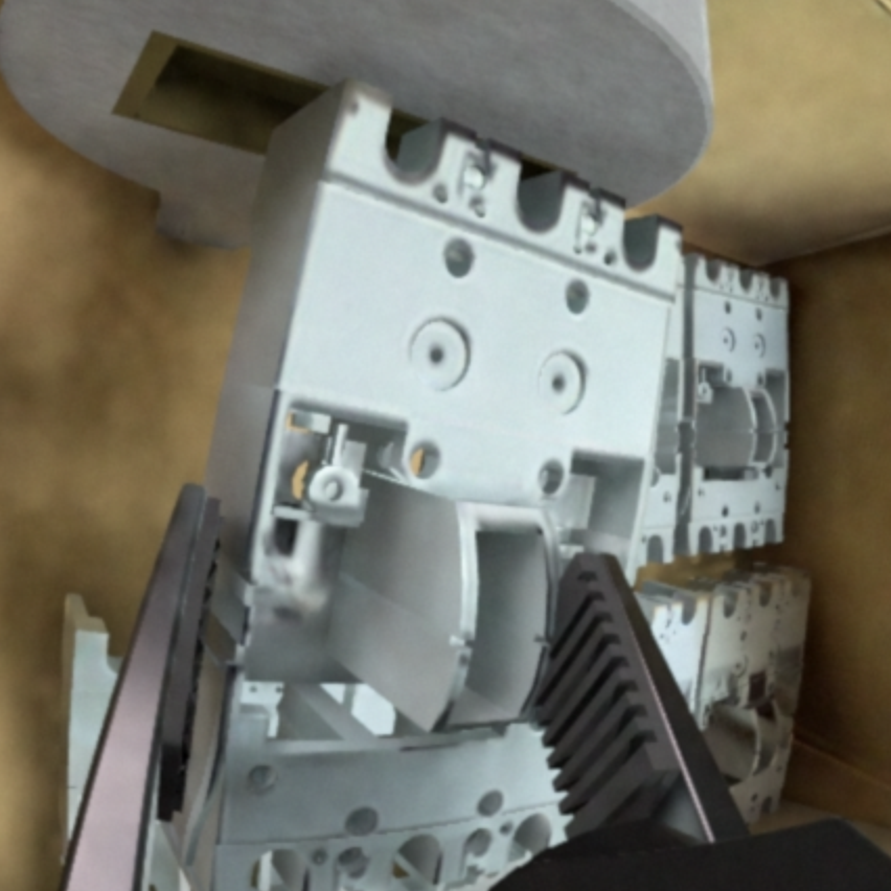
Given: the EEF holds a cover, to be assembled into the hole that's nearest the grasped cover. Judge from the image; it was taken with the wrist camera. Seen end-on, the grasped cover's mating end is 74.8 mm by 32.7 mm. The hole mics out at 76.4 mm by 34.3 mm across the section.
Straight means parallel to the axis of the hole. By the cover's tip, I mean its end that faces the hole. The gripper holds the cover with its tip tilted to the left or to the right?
The tip is tilted to the right.
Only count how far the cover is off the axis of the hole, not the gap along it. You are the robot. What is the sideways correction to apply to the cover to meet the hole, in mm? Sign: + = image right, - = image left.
-27.4 mm
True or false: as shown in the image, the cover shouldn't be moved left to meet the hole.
False
